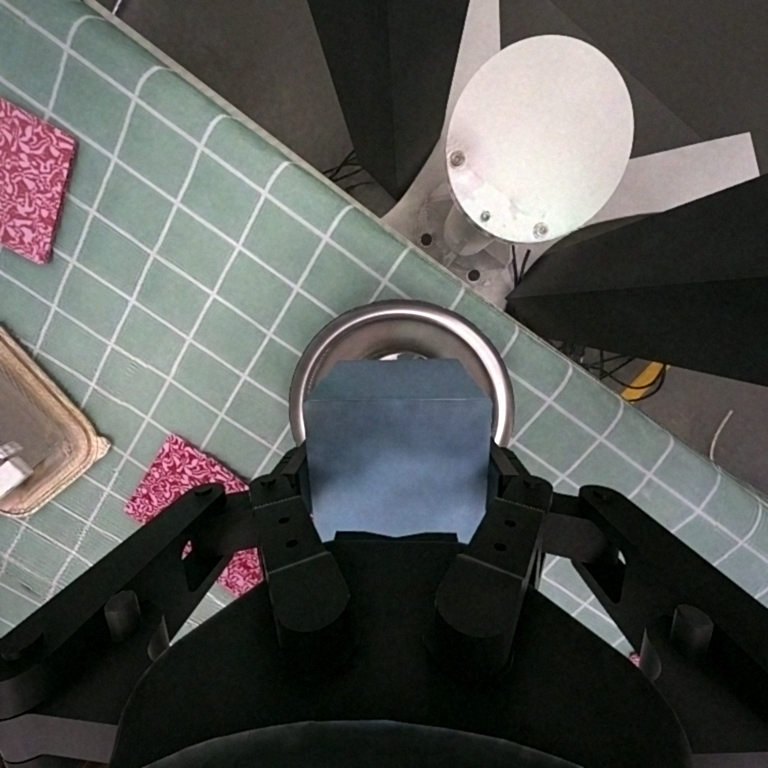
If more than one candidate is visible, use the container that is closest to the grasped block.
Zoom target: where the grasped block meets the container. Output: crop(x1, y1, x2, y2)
crop(220, 230, 620, 630)
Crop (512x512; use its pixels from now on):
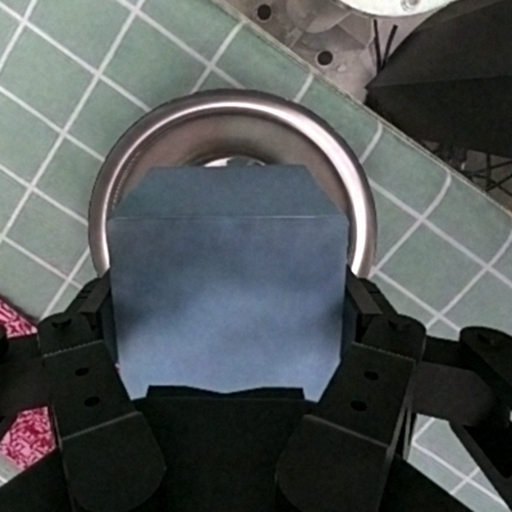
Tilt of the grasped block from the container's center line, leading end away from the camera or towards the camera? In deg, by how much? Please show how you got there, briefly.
If it were straight, the grasped block would be seen about 19° from end-on
It's seen about 23° from end-on
Its rear end leans 23 - 19 = 4° away from the camera, so its leading end points towards the camera
Answer: Towards, 4°
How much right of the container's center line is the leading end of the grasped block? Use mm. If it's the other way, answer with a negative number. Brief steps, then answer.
Leading end at (228, 241), container at (230, 237)
Gap along the axis ≈ 5.9 mm
Pushed straight in, it lands at (228, 237)
Its miss has a component of 1.3 px left
Scale that way ≈ 2.15 px/mm
Offset = 1.3 / 2.15 = 0.6 mm
Answer: -0.6
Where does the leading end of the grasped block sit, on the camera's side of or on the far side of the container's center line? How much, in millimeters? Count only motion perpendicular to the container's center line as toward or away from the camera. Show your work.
Leading end at (228, 241), container at (230, 237)
Gap along the axis ≈ 5.9 mm
Pushed straight in, it lands at (228, 237)
Its miss has a component of 0.2 px towards the camera
Scale that way ≈ 2.05 px/mm
Offset = 0.2 / 2.05 = 0.1 mm
Answer: Camera's side, 0.1 mm
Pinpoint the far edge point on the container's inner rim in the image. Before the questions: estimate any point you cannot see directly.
(225, 363)
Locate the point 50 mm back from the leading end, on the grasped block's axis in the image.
(228, 298)
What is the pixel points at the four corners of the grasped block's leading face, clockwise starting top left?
(148, 166), (308, 163), (302, 310), (158, 310)
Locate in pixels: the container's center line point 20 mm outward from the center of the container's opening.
(229, 253)
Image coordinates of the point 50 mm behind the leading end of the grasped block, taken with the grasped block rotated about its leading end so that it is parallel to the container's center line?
(226, 290)
